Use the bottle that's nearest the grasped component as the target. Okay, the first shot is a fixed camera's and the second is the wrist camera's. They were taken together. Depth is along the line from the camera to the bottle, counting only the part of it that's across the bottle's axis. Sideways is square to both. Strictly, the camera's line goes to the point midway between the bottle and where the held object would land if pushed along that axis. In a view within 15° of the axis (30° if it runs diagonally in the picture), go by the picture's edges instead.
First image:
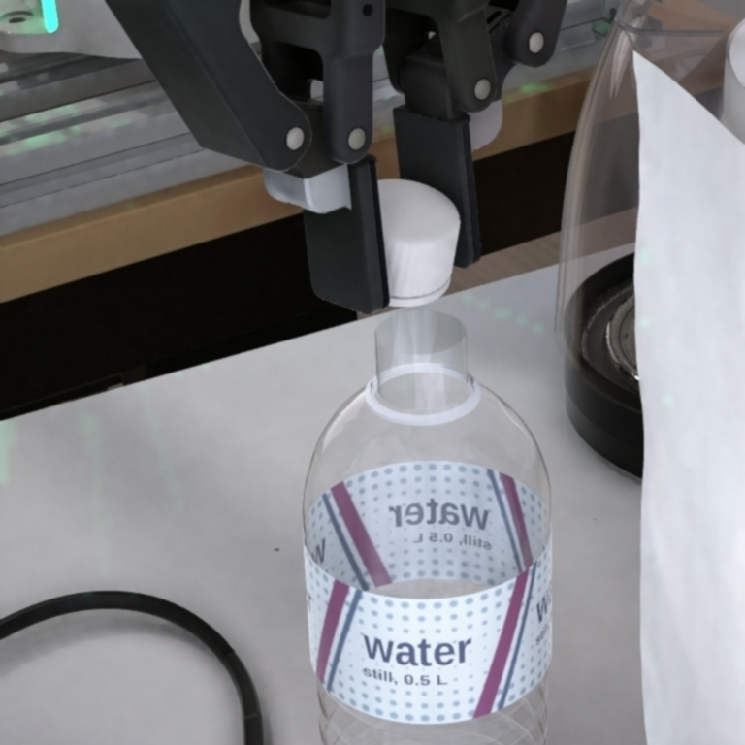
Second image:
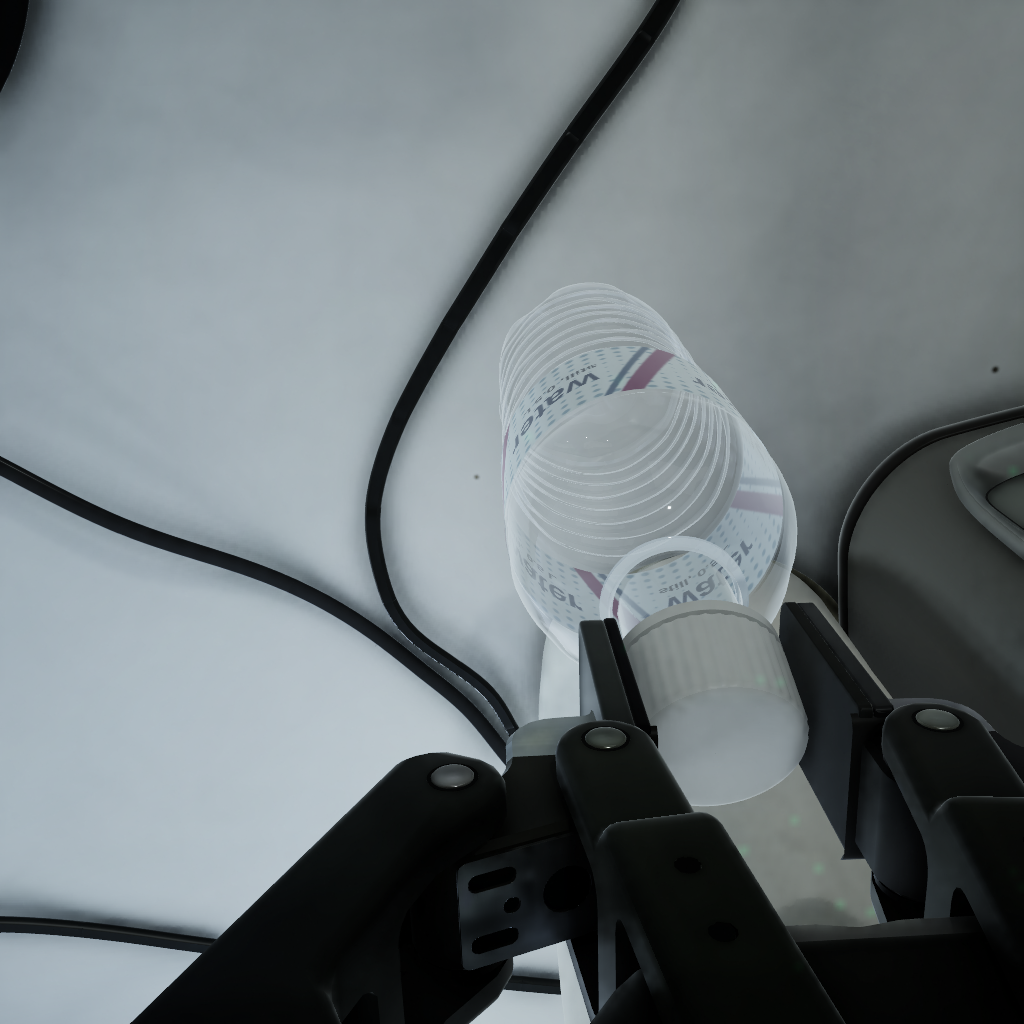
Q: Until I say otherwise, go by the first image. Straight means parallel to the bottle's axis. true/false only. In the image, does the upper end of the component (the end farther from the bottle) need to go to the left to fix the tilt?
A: true

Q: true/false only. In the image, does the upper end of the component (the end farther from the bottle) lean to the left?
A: false

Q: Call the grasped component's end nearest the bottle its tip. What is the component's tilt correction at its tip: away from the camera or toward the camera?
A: The tip needs 10° toward the camera.

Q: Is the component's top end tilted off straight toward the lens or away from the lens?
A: Toward the lens, 10 degrees.

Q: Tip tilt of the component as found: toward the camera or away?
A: As found, the tip is tilted 10° away from the camera.

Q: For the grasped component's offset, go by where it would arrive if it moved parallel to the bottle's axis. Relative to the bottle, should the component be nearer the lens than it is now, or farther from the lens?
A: Nearer

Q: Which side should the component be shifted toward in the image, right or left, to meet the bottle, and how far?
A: Right, 5.8 mm
